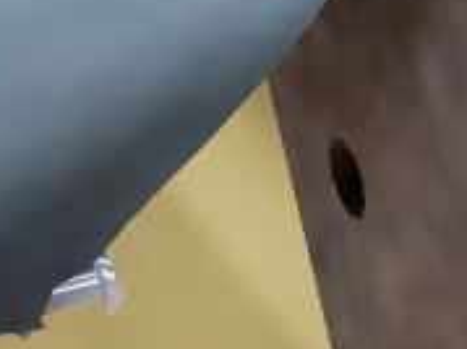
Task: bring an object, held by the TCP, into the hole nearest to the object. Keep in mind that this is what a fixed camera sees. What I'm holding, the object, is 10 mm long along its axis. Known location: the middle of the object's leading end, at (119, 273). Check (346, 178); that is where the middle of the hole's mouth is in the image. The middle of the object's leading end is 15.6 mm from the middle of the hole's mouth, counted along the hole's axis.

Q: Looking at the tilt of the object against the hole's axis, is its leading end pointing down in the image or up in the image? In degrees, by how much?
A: Down, 1°

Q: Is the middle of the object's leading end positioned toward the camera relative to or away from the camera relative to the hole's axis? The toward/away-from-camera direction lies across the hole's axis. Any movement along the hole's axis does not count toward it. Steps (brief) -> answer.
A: Leading end at (119, 273), hole at (346, 178)
Gap along the axis ≈ 15.6 mm
Pushed straight in, it lands at (311, 213)
Its miss has a component of 43.9 px away from the camera
Scale that way ≈ 4.24 px/mm
Offset = 43.9 / 4.24 = 10.4 mm
So: Away

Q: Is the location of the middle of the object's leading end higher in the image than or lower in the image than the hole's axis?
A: Lower
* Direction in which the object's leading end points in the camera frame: [0.86, -0.21, 0.46]
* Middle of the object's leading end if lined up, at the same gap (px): (143, 240)
